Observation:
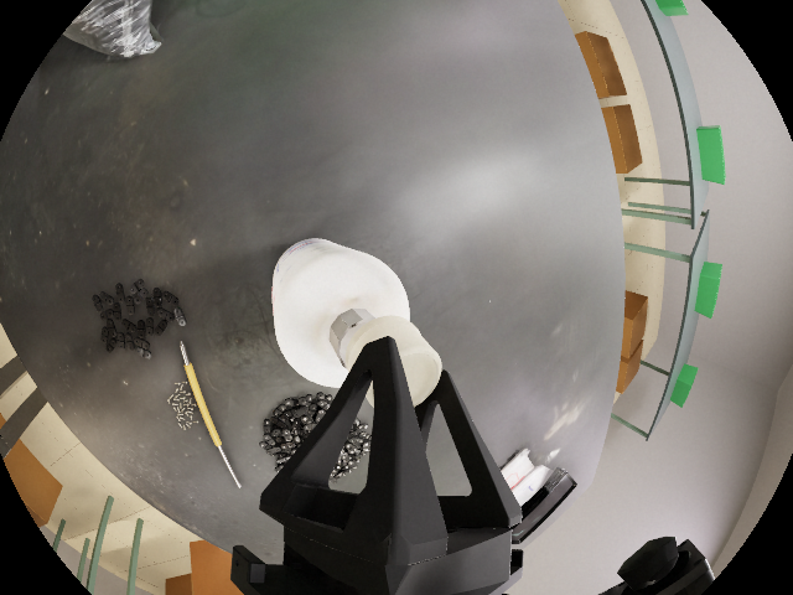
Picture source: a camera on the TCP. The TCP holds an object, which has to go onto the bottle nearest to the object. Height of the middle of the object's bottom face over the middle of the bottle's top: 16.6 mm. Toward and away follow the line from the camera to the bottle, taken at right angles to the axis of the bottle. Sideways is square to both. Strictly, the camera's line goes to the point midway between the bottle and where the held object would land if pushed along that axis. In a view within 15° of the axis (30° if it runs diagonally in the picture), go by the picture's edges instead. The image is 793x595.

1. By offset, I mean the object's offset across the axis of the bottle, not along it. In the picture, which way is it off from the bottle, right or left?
right
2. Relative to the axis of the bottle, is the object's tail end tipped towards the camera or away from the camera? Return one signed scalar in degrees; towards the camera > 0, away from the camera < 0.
-8
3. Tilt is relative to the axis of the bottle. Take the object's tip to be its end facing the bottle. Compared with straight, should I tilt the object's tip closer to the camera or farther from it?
Farther from the camera.
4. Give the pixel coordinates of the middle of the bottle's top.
x=366, y=347
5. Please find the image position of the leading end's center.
x=383, y=351
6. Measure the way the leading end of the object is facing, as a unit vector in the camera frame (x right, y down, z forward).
[-0.43, -0.40, 0.81]
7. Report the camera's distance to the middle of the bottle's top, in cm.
15.9 cm
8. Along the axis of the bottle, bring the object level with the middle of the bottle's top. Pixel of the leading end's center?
x=371, y=338
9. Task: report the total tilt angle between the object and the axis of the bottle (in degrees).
9
